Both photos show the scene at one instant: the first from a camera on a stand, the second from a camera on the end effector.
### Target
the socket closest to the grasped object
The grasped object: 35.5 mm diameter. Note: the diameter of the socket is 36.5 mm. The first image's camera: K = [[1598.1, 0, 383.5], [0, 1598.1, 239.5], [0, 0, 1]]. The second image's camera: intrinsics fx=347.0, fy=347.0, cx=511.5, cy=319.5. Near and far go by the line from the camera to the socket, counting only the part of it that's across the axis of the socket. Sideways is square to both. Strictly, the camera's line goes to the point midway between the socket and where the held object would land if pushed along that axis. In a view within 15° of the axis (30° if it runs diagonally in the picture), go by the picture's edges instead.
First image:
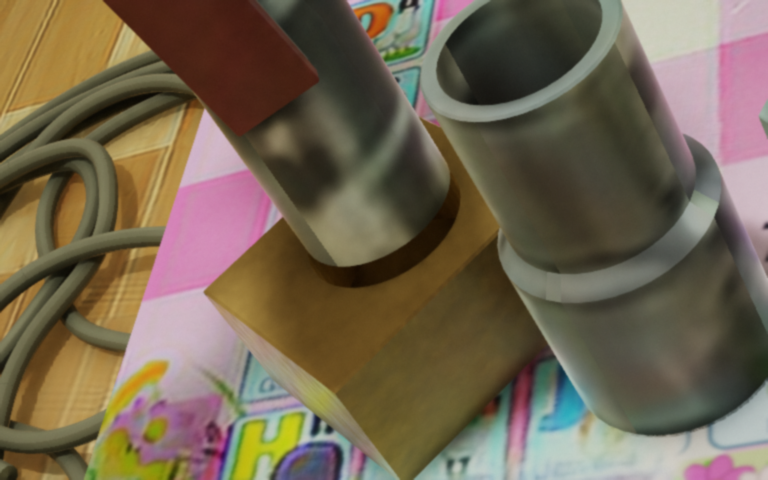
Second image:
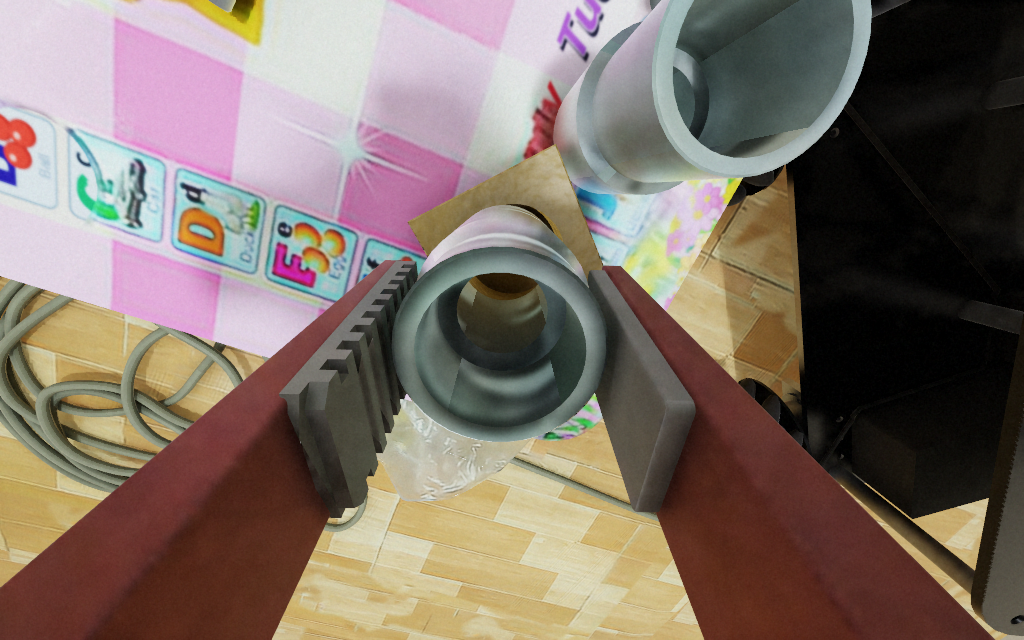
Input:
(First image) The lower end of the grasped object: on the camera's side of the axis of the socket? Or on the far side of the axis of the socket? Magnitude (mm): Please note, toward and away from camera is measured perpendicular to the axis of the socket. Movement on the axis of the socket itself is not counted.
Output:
3.3 mm to the far side
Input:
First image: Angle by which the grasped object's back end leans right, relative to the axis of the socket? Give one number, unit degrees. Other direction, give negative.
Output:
0
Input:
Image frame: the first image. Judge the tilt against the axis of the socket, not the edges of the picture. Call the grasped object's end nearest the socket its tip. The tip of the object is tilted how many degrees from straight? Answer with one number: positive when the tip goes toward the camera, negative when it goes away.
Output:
+2°
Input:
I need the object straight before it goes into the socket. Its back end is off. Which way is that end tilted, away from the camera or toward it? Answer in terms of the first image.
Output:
Away from the camera.
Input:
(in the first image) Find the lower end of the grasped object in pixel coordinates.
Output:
(375, 204)
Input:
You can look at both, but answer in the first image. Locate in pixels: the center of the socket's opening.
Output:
(382, 222)
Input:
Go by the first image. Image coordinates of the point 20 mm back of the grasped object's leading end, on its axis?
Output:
(332, 139)
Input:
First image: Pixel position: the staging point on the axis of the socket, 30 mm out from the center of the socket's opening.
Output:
(319, 125)
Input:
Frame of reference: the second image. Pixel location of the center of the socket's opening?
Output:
(513, 258)
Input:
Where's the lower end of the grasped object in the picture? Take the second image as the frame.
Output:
(504, 259)
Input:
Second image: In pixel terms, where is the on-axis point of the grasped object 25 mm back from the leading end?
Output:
(503, 277)
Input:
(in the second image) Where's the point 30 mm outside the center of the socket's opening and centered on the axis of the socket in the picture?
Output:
(519, 278)
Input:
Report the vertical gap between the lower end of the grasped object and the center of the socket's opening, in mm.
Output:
2.6
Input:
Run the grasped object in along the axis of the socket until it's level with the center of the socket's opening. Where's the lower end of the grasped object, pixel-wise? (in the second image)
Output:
(504, 258)
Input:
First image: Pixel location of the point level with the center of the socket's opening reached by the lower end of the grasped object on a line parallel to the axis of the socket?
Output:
(380, 212)
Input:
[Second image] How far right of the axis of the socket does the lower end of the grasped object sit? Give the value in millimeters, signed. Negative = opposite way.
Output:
-3.4
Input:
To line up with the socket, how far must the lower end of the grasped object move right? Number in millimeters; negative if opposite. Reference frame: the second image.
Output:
3.4
